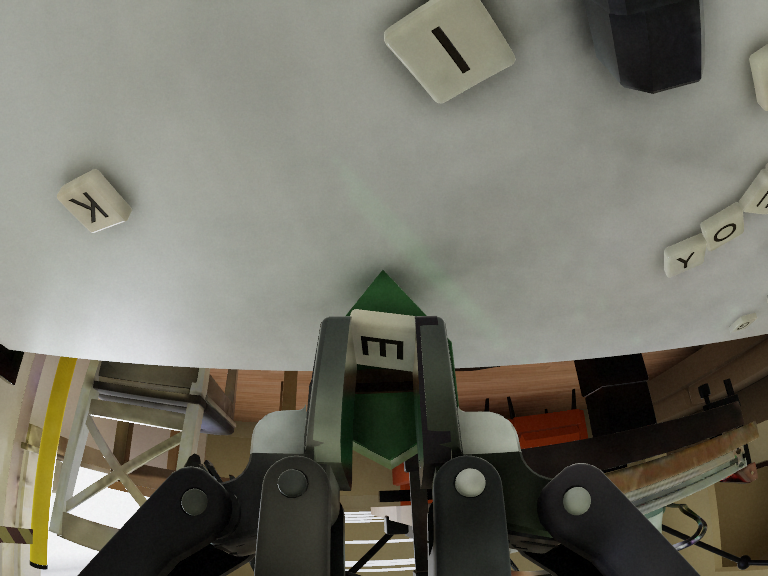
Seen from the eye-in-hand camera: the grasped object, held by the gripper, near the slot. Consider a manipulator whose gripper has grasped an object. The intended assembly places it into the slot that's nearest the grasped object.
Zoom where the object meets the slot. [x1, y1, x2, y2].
[340, 300, 480, 440]
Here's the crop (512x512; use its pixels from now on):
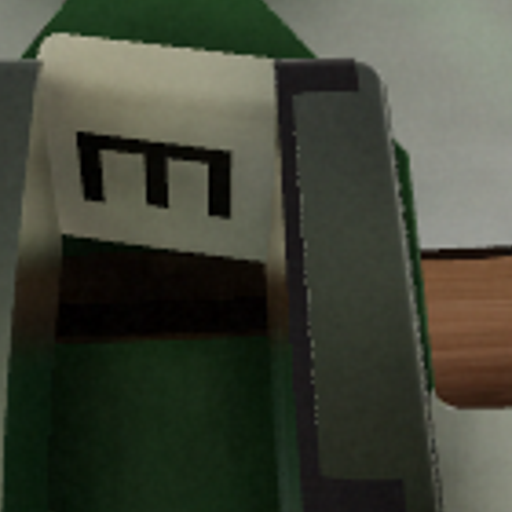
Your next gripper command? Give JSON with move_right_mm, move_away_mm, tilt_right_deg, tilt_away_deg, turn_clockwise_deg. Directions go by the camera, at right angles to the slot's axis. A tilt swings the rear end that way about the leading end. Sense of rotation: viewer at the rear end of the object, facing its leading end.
{"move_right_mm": -0.3, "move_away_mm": -4.4, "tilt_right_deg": 0, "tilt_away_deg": -14, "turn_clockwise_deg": -12}
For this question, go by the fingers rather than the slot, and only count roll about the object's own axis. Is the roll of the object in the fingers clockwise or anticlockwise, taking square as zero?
Clockwise
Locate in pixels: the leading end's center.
(173, 229)
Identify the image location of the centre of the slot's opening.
(172, 295)
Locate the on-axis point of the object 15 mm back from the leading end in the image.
(169, 105)
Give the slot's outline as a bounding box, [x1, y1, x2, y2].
[41, 251, 306, 338]
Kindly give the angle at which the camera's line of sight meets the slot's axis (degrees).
18 deg
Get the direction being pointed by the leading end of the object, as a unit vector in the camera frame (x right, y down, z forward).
[0.03, 0.72, 0.69]
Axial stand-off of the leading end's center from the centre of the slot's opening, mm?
2.8 mm
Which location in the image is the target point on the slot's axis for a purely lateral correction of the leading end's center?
(172, 284)
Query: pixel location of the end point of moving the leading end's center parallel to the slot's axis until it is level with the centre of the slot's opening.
(174, 242)
